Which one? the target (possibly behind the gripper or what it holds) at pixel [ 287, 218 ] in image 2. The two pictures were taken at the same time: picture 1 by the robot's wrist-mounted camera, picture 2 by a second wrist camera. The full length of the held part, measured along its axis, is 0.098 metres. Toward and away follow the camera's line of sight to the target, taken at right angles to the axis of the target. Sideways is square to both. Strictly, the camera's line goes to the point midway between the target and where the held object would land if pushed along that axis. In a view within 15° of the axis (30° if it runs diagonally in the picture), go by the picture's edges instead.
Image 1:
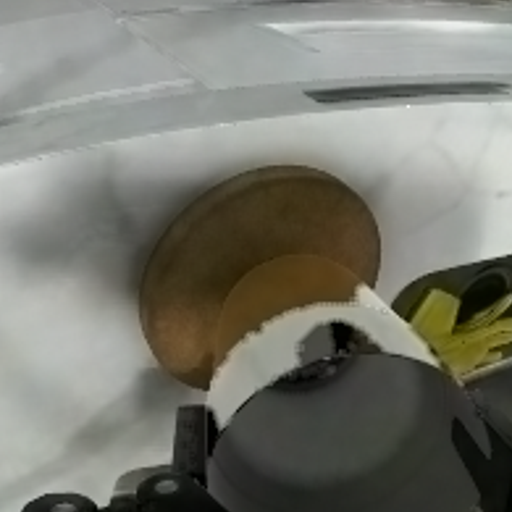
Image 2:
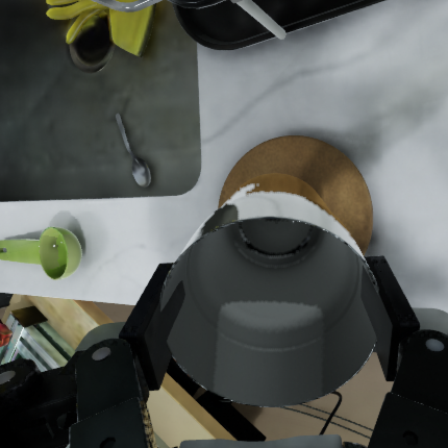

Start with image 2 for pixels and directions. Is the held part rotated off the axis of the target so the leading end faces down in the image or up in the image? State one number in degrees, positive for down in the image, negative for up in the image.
-18
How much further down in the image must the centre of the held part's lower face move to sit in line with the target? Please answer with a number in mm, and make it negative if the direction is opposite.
-0.4
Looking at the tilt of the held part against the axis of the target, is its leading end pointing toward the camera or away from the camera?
away
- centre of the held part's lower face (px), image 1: (295, 323)
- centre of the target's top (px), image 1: (272, 295)
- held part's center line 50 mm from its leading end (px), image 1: (318, 388)
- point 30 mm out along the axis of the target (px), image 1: (310, 343)
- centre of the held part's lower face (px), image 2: (276, 220)
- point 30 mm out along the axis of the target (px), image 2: (268, 220)
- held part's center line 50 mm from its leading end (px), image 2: (274, 257)
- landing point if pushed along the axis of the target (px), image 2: (287, 219)
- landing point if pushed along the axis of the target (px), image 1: (272, 294)
